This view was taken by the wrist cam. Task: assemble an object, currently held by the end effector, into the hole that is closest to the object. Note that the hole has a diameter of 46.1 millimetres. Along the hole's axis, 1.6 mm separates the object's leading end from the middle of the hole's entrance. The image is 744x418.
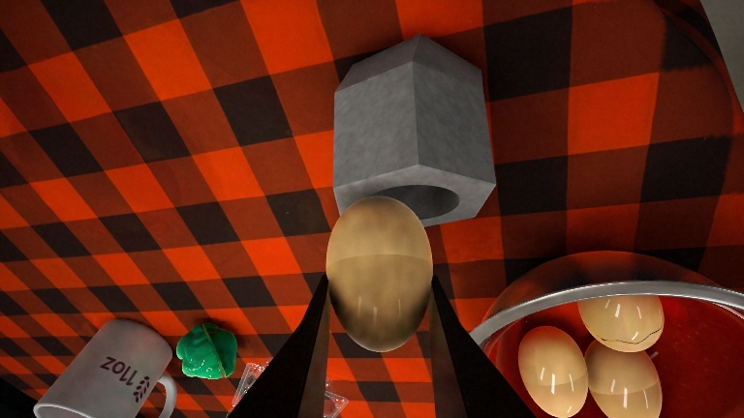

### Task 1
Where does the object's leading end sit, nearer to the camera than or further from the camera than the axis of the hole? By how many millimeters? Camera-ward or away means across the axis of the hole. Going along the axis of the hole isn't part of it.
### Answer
nearer, 13 mm
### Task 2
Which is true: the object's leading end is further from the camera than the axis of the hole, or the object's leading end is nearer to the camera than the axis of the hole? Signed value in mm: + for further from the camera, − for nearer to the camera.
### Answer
-13
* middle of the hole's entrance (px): [411, 204]
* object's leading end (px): [377, 199]
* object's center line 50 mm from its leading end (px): [380, 312]
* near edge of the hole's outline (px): [412, 184]
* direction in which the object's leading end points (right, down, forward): [-0.03, -0.94, 0.35]
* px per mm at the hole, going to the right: 2.1
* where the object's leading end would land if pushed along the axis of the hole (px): [377, 195]
